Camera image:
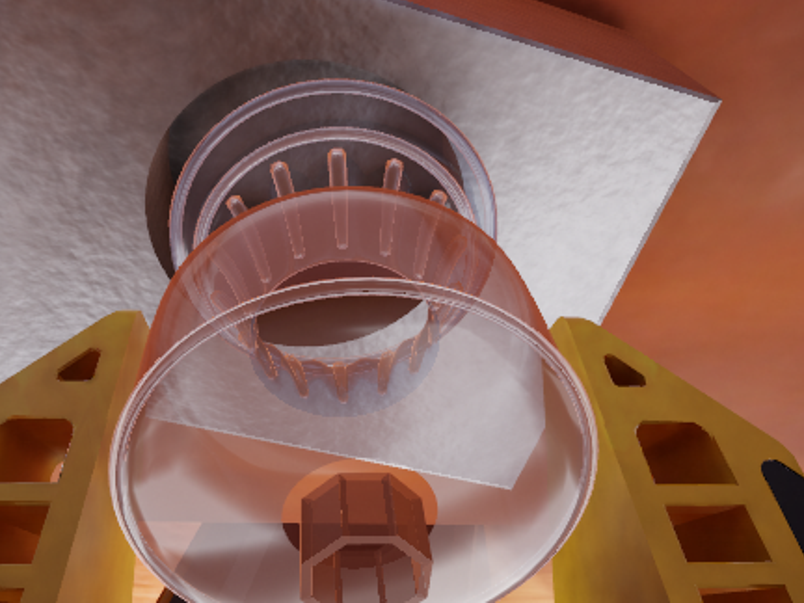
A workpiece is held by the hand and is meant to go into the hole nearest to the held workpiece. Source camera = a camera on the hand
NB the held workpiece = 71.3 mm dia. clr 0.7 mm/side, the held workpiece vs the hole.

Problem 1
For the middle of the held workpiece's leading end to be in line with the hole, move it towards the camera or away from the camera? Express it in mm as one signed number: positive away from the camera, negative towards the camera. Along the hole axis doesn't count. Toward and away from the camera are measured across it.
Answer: -0.4

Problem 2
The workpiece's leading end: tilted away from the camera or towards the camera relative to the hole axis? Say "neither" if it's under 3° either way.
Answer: neither

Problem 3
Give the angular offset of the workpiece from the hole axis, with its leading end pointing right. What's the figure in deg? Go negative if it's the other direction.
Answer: -0.7

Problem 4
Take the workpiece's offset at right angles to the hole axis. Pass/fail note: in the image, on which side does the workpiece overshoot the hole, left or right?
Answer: Right

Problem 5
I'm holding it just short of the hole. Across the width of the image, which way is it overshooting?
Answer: To the right.

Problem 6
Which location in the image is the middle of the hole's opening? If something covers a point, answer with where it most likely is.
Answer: (306, 216)

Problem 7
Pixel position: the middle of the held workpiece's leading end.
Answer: (334, 232)

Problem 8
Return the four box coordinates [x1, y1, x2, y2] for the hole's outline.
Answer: [146, 59, 464, 346]

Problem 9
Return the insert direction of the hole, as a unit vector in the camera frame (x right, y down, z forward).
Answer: [-0.05, -0.48, 0.88]

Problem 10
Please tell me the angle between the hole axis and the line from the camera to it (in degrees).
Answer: 26.5

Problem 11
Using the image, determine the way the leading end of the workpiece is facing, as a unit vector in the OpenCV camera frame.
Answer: [-0.06, -0.49, 0.87]

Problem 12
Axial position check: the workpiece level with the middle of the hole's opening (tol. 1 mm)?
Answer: No

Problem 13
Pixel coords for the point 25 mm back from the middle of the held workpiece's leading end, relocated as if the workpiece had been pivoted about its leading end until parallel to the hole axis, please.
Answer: (338, 292)

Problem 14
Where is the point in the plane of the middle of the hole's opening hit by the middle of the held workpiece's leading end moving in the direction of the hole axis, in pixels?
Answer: (333, 217)
